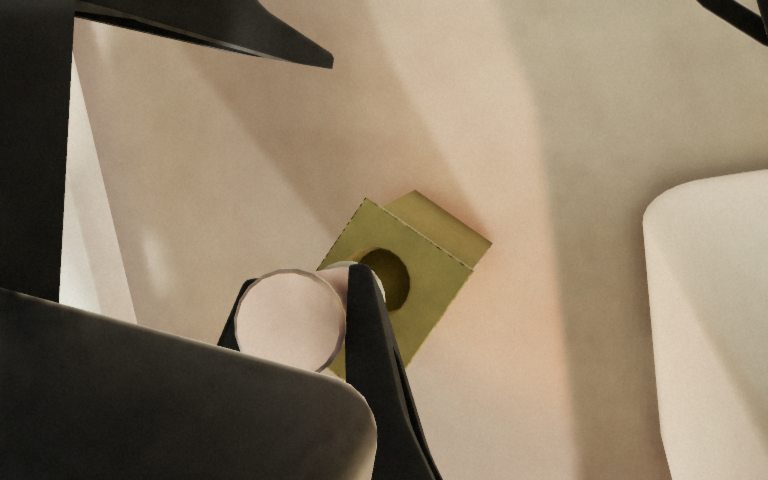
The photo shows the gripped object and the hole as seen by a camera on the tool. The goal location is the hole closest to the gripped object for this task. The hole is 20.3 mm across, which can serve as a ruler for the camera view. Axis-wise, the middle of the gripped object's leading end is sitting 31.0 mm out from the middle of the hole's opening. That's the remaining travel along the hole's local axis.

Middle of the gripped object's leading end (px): (347, 299)
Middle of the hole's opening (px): (373, 283)
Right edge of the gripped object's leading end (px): (386, 299)
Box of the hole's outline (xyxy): [338, 247, 409, 319]
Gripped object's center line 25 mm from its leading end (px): (324, 309)
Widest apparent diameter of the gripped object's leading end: 77 px
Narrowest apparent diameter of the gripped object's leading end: 75 px
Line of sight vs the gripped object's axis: 11°
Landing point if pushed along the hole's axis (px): (366, 292)

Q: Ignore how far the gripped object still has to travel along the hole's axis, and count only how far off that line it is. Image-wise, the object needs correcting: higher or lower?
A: Higher

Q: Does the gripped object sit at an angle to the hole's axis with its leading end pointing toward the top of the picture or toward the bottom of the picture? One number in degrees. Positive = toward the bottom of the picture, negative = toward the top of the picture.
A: -1
